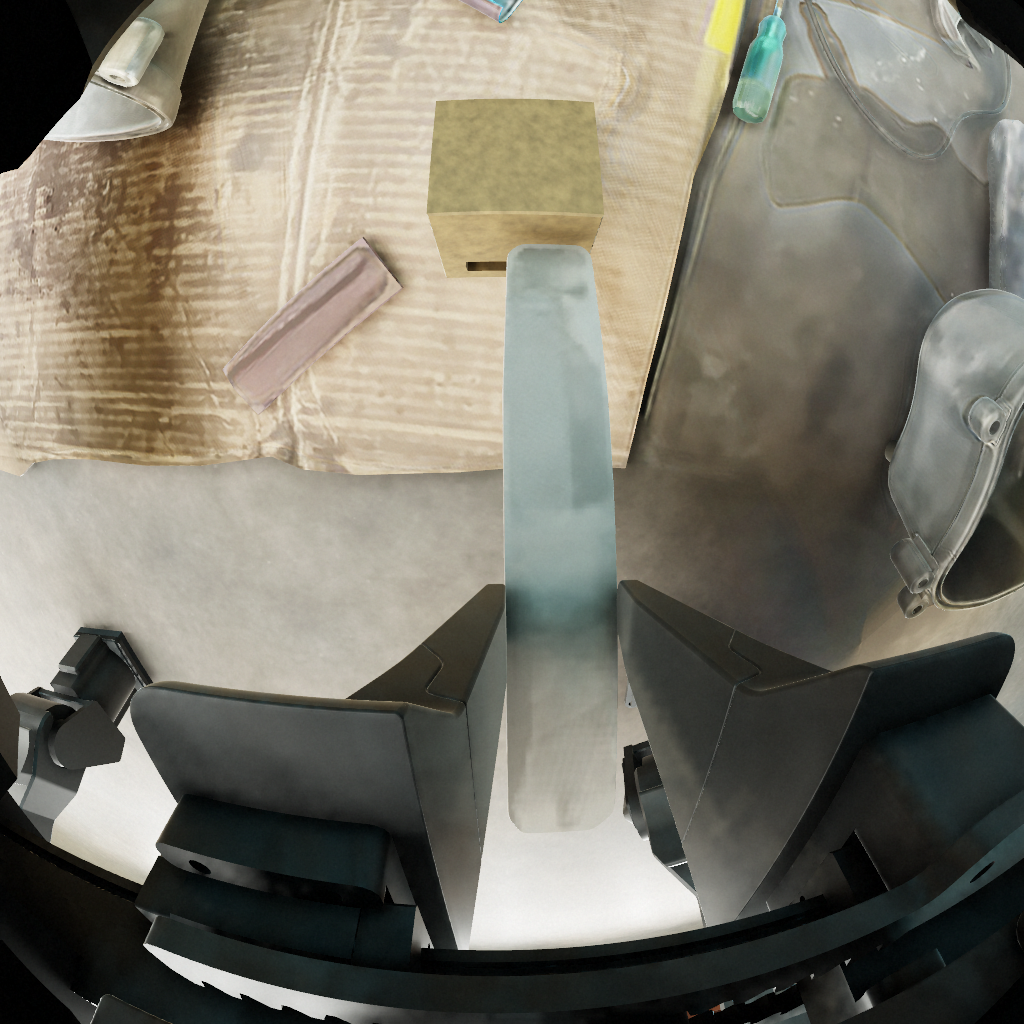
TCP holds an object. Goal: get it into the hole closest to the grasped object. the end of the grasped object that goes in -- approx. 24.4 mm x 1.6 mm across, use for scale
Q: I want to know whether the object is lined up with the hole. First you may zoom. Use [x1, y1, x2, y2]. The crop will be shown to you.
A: [350, 100, 760, 510]
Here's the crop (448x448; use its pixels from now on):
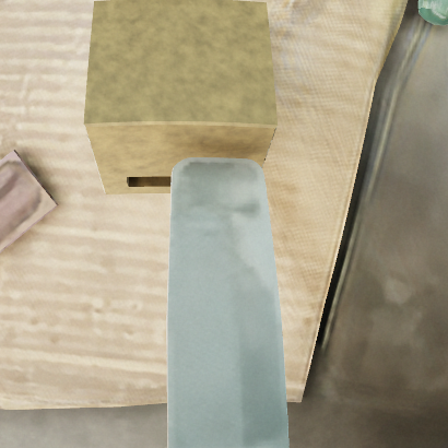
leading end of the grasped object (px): [218, 158]
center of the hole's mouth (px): [178, 181]
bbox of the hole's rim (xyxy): [125, 176, 231, 187]
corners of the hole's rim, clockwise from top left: [125, 176], [231, 177], [229, 187], [127, 187]
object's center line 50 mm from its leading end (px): [227, 341]
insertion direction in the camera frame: [0.00, -1.00, -0.05]
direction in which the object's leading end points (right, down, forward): [-0.01, -0.99, 0.14]
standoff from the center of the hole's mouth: 2.8 mm
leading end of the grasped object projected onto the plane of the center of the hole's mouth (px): [218, 149]
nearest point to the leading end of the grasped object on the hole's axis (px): [178, 190]
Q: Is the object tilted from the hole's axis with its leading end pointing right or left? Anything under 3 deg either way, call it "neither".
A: neither
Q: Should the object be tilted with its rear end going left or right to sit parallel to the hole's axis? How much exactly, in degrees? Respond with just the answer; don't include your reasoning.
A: left, 1 deg
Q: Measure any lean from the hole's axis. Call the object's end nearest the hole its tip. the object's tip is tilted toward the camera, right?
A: no
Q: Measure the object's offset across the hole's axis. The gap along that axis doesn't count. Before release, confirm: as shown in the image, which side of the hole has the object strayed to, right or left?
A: Right
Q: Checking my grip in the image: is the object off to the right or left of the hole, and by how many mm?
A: Right, 10.7 mm
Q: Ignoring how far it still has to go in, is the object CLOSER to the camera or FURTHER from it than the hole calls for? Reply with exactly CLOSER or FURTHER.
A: CLOSER
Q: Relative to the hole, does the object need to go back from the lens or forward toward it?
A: Back from the lens, 19.9 mm.
